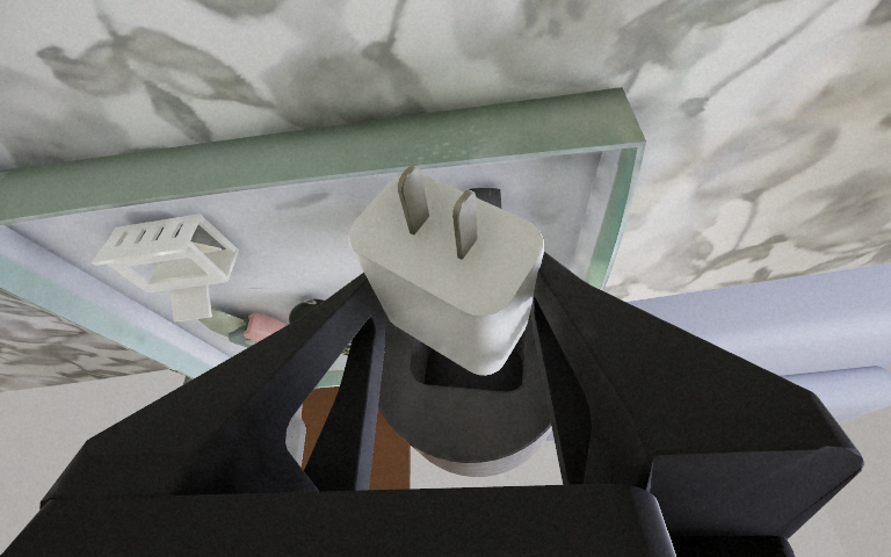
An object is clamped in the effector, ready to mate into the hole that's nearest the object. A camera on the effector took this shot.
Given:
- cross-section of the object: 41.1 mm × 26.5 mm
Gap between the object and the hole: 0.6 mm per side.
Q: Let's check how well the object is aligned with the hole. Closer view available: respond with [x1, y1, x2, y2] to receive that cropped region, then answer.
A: [220, 80, 590, 450]
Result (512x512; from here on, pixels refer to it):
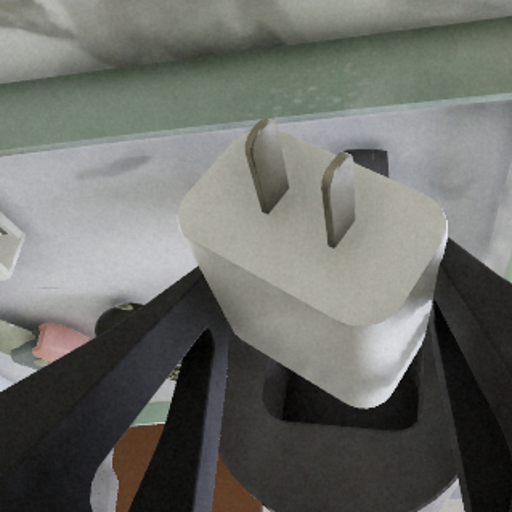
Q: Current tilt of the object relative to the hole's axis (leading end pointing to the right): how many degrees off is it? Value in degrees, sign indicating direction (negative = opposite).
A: -1
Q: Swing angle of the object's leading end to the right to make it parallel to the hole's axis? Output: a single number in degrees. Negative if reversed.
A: +1
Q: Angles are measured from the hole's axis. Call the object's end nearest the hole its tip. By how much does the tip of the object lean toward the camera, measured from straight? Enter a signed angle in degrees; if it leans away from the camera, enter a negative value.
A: -2°
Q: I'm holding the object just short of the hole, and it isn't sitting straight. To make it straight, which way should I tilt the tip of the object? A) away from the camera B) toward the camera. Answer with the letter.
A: B
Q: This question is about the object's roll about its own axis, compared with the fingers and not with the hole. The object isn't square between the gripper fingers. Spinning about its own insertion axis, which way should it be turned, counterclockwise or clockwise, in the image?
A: counterclockwise
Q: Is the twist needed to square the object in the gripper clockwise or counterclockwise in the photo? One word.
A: counterclockwise
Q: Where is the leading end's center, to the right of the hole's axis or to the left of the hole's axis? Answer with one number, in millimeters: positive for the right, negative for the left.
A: -1.8
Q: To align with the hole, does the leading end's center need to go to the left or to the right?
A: right
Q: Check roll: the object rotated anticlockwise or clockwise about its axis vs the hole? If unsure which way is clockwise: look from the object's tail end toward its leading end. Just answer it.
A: clockwise
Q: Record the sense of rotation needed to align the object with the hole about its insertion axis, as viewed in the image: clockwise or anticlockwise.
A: anticlockwise
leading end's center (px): (325, 323)
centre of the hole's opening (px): (343, 374)
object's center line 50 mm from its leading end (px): (303, 185)
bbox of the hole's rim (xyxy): [262, 325, 423, 430]
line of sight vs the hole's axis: 21°
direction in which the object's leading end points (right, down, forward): [0.09, 0.48, 0.87]
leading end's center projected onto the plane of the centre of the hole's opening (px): (335, 372)
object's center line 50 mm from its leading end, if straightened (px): (294, 176)
